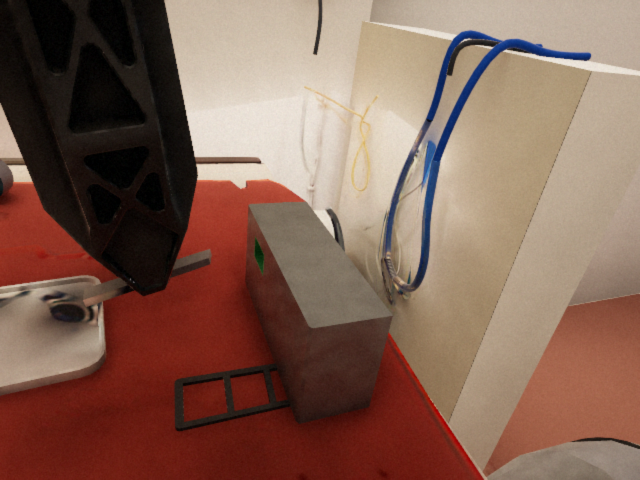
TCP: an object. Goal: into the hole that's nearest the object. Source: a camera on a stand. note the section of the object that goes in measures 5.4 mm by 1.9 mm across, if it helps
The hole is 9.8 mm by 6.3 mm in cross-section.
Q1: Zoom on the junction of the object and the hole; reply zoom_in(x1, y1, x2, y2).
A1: zoom_in(30, 150, 310, 430)
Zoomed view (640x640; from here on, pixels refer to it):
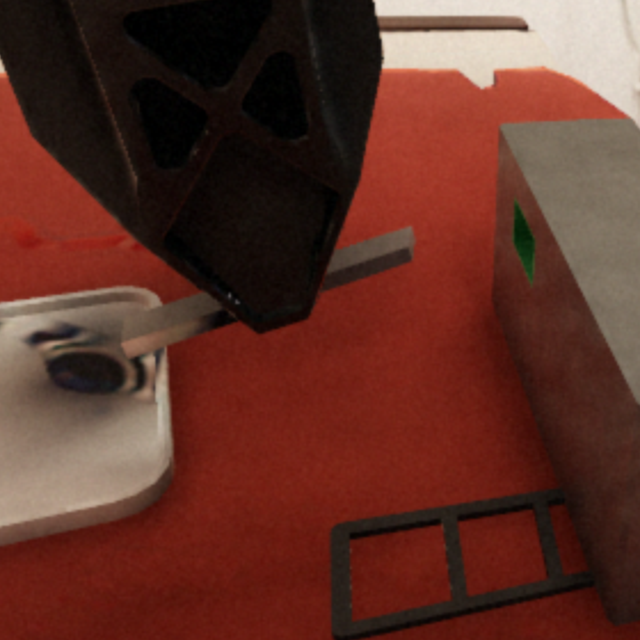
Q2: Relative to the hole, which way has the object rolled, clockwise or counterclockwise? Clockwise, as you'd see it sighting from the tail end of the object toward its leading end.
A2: counterclockwise
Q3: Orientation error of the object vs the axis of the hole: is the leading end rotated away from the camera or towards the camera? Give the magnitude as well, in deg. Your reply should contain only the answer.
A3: 1° away
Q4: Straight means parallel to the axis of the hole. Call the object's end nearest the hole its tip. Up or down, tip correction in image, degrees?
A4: Down 14°
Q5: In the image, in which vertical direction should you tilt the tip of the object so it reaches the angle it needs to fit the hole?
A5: Down
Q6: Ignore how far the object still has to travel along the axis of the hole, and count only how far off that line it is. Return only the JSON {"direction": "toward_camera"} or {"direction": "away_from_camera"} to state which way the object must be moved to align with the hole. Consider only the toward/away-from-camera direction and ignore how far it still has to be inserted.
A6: {"direction": "away_from_camera"}
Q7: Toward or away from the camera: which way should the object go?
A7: Away from the camera
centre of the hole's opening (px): x=523, y=241
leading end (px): x=418, y=240
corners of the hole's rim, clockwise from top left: x=515, y=199, x=534, y=240, x=531, y=284, x=513, y=241
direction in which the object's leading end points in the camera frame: [0.88, -0.31, 0.37]
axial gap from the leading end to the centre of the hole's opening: 13.0 mm
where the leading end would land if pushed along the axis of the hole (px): x=529, y=230
